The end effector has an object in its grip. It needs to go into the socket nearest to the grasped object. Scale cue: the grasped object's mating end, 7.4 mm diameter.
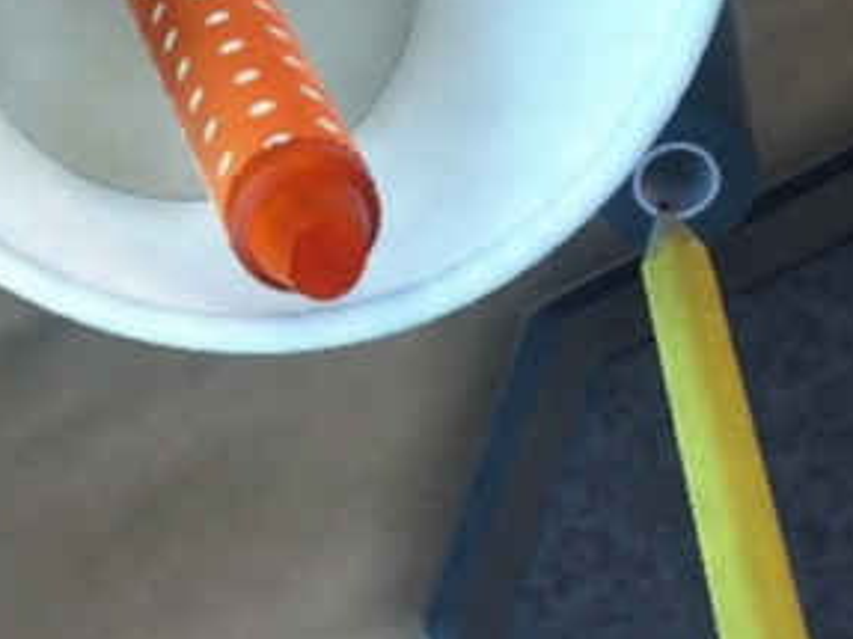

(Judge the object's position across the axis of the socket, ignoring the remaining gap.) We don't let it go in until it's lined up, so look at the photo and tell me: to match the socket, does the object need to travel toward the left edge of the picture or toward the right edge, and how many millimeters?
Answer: Toward the right edge, 1.8 mm

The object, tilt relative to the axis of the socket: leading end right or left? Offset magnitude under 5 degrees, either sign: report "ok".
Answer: ok

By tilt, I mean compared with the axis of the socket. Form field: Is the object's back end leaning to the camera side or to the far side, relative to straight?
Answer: The back end leans 6° to the camera side.

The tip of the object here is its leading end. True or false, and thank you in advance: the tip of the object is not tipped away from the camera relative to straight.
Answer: False

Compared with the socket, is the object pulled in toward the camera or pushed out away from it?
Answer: Pulled in

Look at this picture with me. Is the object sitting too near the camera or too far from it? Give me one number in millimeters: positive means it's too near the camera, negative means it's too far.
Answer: +1.6 mm

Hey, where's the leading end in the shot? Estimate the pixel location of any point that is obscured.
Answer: (661, 202)

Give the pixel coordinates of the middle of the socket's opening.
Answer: (676, 181)

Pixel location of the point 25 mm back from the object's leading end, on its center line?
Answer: (686, 307)

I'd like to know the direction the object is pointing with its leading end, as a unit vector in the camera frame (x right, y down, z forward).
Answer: [0.01, -0.61, 0.80]

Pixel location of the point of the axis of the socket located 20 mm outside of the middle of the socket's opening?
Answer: (687, 280)

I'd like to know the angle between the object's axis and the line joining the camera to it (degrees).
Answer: 26

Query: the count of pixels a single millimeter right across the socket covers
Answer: 9.1

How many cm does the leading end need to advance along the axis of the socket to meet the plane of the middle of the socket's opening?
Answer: 0.65 cm

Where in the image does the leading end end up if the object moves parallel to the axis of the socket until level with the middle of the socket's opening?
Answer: (658, 171)

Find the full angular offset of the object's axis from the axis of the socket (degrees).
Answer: 7
